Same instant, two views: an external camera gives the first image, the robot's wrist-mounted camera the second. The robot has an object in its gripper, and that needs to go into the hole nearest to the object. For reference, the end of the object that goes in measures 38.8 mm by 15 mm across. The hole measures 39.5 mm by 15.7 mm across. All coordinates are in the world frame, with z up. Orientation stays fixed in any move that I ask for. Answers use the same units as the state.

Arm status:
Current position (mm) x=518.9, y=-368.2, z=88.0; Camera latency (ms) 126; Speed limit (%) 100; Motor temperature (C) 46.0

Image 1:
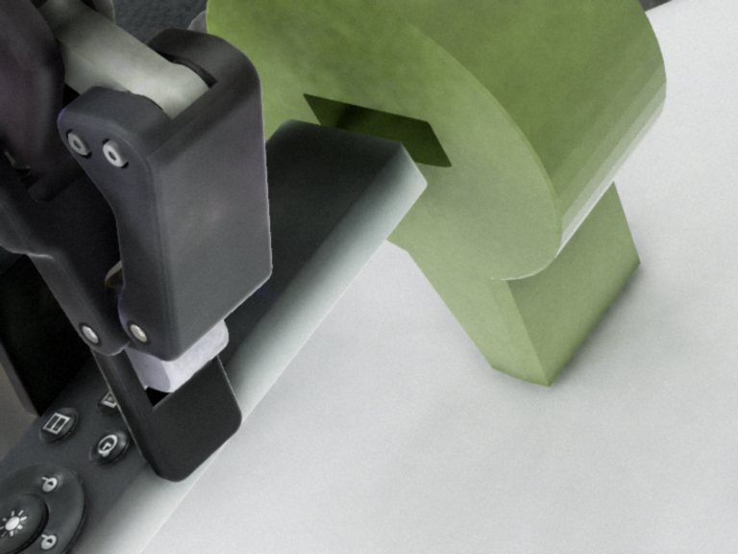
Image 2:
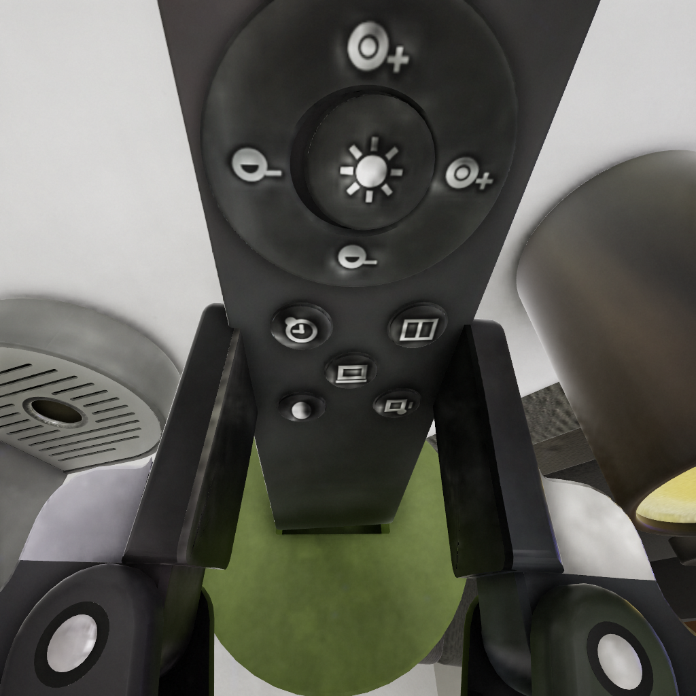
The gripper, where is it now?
x=518.9, y=-368.2, z=88.0
